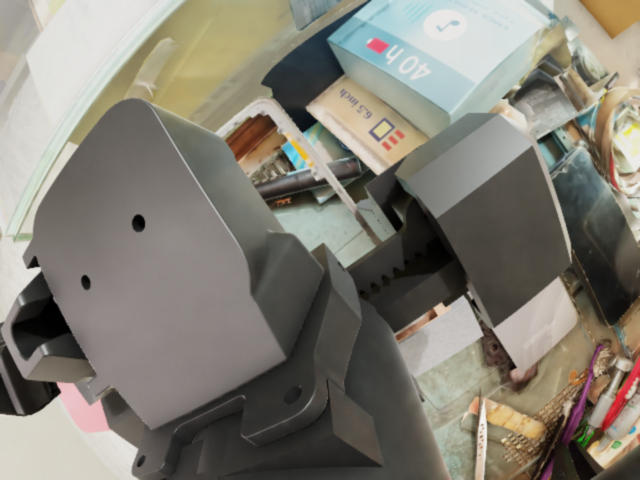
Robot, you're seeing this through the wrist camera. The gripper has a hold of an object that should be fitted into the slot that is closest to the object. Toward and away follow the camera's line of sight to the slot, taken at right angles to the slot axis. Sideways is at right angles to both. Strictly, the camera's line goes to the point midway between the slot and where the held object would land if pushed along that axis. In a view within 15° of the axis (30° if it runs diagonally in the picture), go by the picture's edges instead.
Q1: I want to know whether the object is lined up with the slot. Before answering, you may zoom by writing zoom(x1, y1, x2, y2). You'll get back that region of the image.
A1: zoom(200, 190, 490, 480)
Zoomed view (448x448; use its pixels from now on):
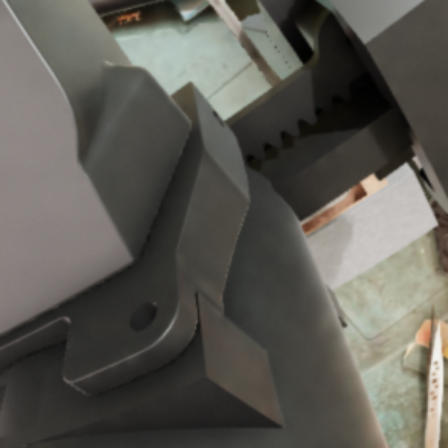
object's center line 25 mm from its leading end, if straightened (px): [252, 198]

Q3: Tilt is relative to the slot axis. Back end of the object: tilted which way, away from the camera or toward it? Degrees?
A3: Away from the camera, 3.6°
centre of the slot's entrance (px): [284, 235]
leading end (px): [281, 232]

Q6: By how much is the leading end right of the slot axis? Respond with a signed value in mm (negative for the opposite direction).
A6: 0

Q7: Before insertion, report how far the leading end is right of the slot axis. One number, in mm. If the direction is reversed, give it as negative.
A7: 0

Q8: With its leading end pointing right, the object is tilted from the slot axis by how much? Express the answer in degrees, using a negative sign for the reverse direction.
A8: +0.8
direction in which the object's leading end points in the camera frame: [0.60, 0.73, 0.34]
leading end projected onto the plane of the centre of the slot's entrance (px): [283, 235]
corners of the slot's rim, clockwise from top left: [207, 269], [358, 179], [368, 194], [210, 285]
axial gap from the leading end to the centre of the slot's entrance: 2 mm
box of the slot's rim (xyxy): [207, 179, 368, 285]
